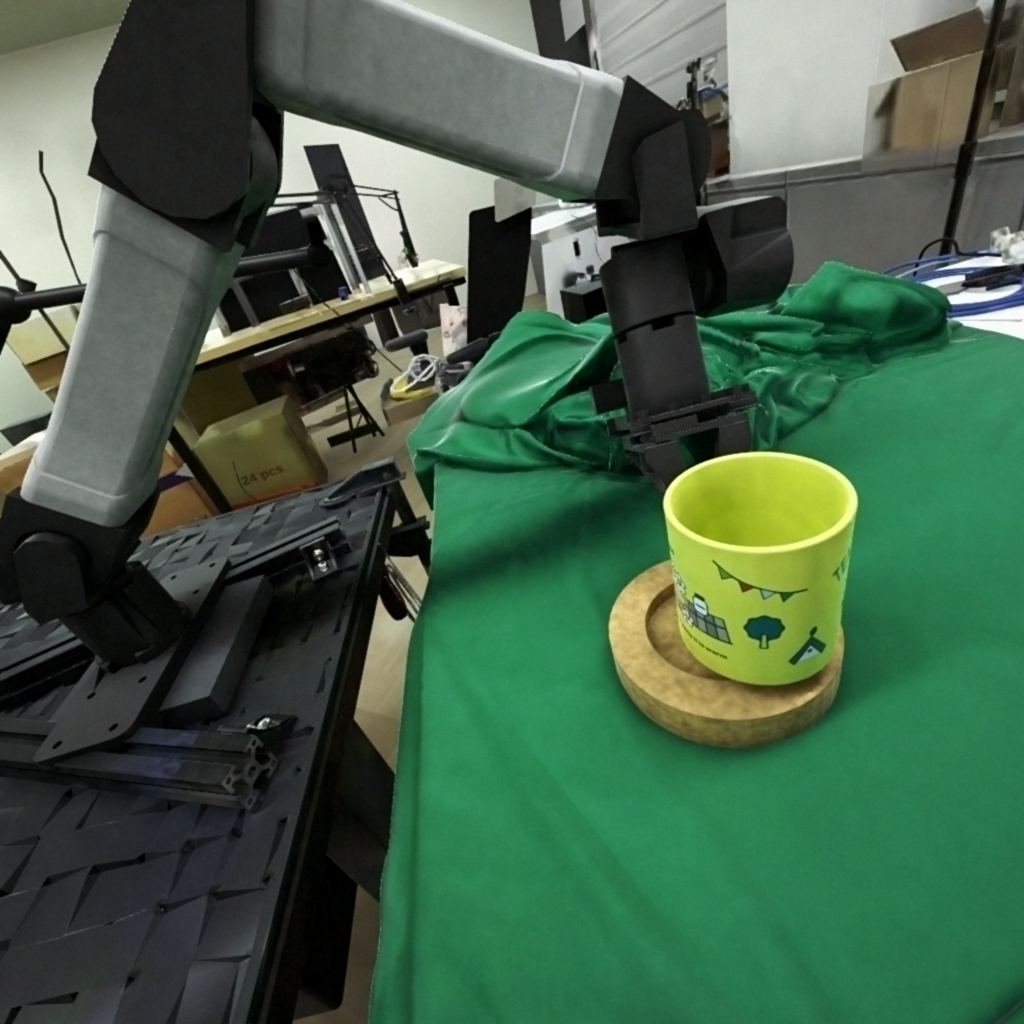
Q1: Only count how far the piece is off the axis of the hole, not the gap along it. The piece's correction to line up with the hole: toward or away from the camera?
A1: Away
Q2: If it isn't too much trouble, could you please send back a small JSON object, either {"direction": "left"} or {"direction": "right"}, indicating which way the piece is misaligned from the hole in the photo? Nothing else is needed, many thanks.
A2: {"direction": "right"}
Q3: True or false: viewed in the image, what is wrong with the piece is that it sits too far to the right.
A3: True
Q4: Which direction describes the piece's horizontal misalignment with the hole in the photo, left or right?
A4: Right
